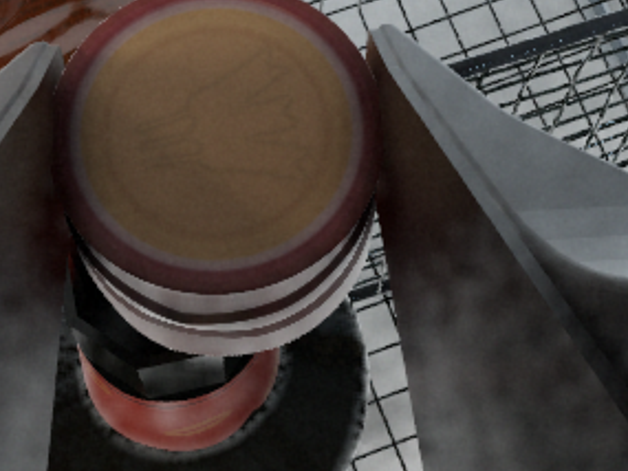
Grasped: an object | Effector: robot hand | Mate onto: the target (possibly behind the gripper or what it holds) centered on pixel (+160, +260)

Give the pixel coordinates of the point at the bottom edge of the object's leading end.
[222, 360]
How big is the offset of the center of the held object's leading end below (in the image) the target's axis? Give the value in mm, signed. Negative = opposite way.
1.6
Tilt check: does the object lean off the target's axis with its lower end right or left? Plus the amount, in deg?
1 degree right
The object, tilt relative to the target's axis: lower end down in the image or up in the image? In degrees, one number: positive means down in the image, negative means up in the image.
2
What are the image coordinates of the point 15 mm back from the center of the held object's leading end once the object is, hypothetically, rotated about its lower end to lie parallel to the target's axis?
[222, 169]
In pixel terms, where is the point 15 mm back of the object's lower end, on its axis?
[219, 164]
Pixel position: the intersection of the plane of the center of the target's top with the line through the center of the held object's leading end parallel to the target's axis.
[230, 273]
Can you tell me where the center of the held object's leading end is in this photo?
[225, 213]
